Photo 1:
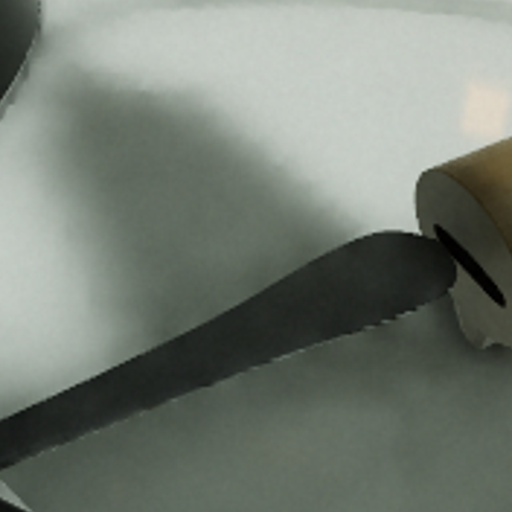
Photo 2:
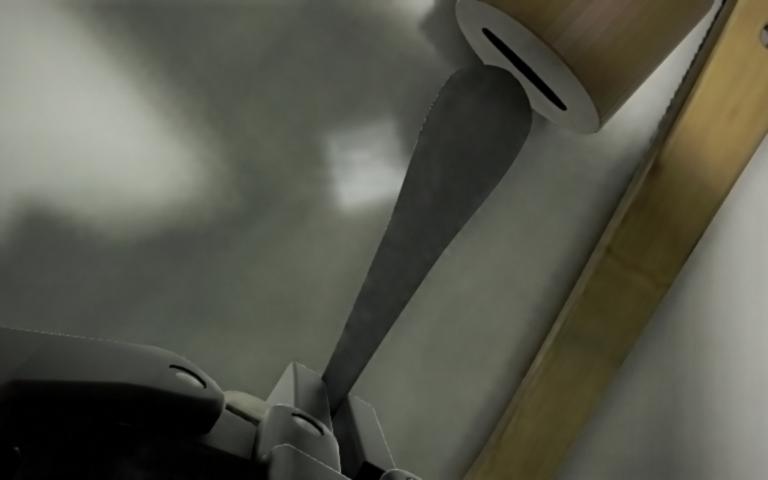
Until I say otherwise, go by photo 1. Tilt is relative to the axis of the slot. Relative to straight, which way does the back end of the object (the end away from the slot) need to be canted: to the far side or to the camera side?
Far side
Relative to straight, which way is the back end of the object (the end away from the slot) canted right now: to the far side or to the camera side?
Camera side
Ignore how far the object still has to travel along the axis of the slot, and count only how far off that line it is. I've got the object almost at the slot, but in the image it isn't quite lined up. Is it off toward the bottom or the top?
top
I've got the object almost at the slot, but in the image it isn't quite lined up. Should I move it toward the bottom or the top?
bottom
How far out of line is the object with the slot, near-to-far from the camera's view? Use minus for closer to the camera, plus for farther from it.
-3.1 mm
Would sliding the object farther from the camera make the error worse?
No
